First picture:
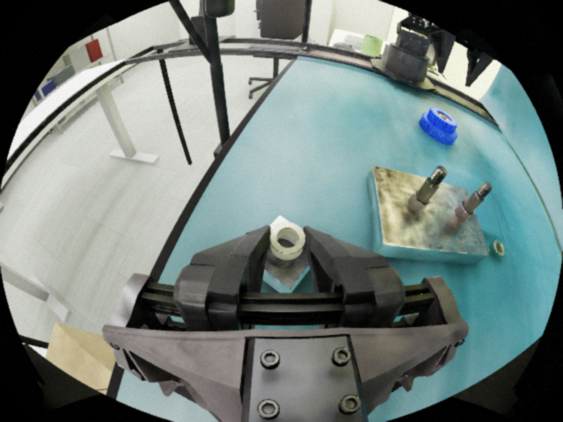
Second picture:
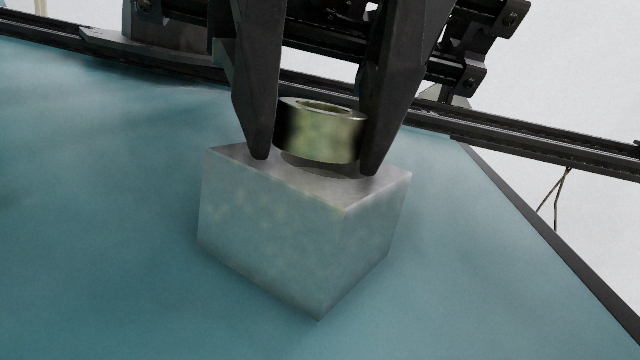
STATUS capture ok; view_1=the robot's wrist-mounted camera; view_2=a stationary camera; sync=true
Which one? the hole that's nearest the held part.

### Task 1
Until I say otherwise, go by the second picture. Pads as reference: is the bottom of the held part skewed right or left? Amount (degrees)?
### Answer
right, 1 deg
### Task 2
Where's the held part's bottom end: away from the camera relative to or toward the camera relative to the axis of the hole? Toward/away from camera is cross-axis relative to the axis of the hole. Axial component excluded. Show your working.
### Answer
The second picture: bottom at (315, 149), hole at (326, 161)
The first picture: bottom at (286, 244), hole at (280, 250)
Let g be the gap along the axis, d the offset away from the second picture's camera, and s the offset to the right in the second picture
s ≈ -3.9 mm
In the second picture it looks 2.6 mm out along the axis: 0.96 g + 0.29 d + 0.01 s = 2.6
In the first picture it looks 4.7 mm out along the axis: 0.42 g - 0.91 d + 0.05 s = 4.7
Solving: g = 3.8 mm, d = -3.6 mm
=> toward
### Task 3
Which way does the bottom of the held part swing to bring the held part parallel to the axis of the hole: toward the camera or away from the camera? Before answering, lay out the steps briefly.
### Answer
If it were straight, the held part would be seen about 75° from end-on
It's seen about 77° from end-on
Its rear end leans 77 - 75 = 2° away from the camera, so its bottom points toward the camera
=> away
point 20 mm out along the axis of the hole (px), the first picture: (282, 237)
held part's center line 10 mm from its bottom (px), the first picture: (287, 238)
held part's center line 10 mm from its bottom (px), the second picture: (322, 114)
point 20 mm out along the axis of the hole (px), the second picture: (340, 93)
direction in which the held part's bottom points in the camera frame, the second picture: [-0.20, 0.93, 0.30]
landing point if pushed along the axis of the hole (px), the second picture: (312, 162)
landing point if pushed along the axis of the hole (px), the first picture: (286, 246)
